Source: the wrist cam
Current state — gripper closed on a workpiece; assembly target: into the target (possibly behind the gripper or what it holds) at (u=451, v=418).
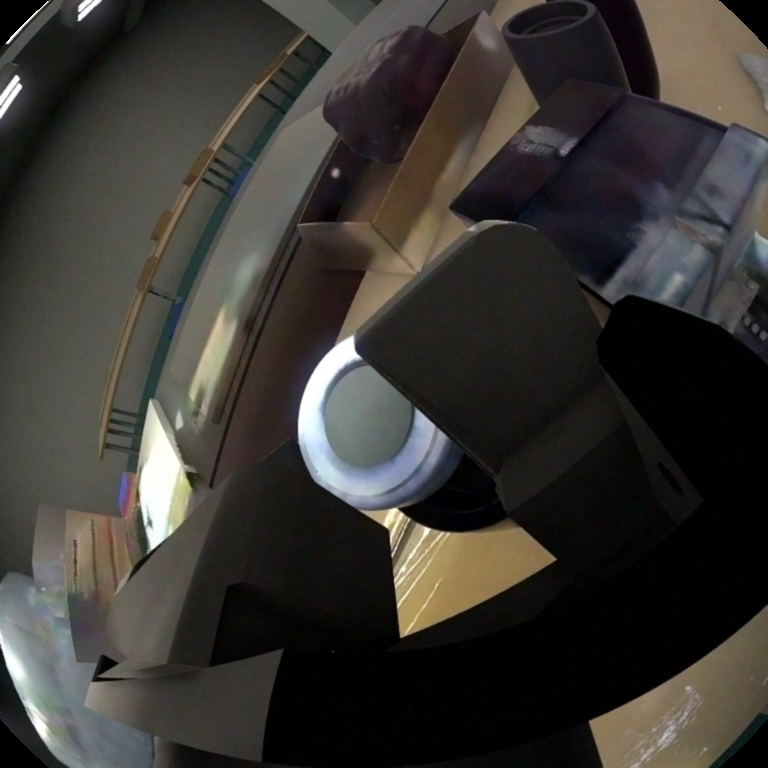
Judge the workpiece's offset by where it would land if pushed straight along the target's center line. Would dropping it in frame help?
No

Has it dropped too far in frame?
Yes

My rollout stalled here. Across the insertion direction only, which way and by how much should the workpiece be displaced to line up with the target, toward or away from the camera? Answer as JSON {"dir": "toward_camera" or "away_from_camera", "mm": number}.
{"dir": "toward_camera", "mm": 20.8}

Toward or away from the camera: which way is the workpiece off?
Away from the camera

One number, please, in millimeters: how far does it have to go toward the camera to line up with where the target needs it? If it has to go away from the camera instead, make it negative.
+20.8 mm

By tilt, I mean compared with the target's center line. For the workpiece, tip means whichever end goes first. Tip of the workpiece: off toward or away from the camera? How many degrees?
Away, 10°

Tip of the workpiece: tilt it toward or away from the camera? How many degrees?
Toward, 10°
